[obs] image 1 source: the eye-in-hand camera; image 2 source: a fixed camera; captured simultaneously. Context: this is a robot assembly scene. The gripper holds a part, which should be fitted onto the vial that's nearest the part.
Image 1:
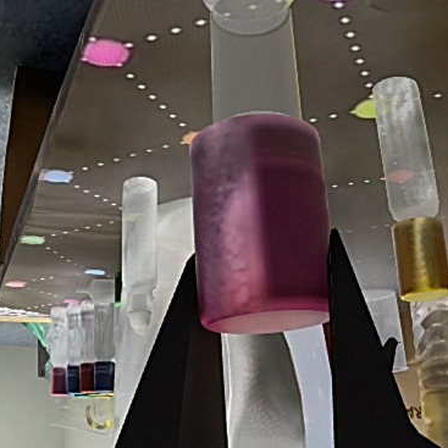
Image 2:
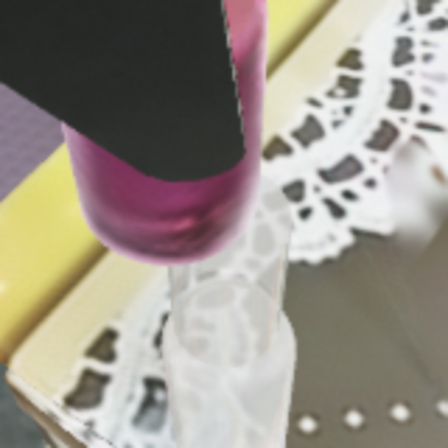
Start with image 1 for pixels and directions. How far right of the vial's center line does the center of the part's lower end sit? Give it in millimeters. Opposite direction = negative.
-1
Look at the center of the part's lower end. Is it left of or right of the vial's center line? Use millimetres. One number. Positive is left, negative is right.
1
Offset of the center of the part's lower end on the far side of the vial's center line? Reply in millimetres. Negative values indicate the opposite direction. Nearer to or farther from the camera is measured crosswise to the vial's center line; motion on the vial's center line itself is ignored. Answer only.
-5
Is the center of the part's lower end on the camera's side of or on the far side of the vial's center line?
camera's side
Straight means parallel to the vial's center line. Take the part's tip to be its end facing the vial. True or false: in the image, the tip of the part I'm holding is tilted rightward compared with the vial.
False
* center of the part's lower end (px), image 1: (254, 144)
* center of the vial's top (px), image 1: (258, 132)
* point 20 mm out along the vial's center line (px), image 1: (266, 270)
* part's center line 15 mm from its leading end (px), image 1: (264, 254)
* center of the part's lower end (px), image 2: (168, 188)
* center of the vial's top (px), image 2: (227, 217)
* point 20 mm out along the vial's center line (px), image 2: (229, 79)
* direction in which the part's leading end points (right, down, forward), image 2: [0.06, 0.65, 0.76]
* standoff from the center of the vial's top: 4 mm
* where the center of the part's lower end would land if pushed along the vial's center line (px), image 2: (170, 214)
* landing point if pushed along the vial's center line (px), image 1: (252, 114)
